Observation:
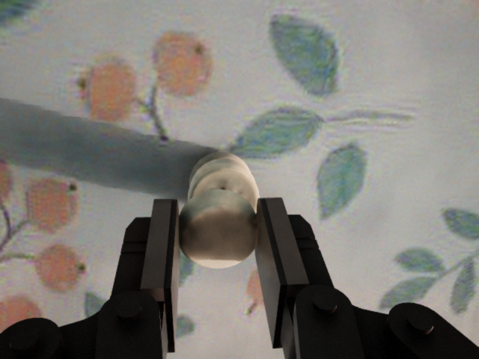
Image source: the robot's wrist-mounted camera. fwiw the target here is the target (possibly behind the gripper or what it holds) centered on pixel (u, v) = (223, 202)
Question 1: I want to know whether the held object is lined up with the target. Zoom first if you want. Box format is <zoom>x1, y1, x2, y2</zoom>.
<zoom>110, 140, 270, 300</zoom>
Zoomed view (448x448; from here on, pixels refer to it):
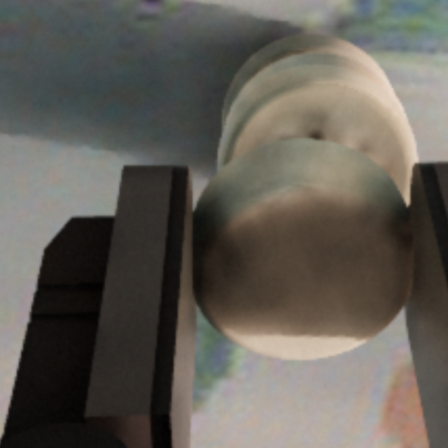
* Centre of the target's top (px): x=318, y=176
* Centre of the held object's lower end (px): x=299, y=223
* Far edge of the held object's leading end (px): x=302, y=304
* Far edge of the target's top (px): x=322, y=269
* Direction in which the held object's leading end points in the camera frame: [-0.09, -0.53, 0.84]
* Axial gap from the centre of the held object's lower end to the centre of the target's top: 0.011 m
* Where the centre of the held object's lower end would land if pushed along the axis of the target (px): x=299, y=192
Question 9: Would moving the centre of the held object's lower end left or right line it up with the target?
Right
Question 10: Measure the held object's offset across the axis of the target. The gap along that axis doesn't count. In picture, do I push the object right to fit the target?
Yes
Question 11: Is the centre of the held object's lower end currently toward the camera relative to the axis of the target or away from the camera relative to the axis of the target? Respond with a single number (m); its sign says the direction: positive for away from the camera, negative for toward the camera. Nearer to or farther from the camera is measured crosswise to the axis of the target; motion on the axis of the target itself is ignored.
0.002
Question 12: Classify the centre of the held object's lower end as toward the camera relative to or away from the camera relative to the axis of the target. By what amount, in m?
0.002 m away
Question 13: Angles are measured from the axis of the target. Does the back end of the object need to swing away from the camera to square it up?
No
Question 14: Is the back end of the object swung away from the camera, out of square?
Yes
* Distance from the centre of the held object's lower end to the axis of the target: 0.003 m
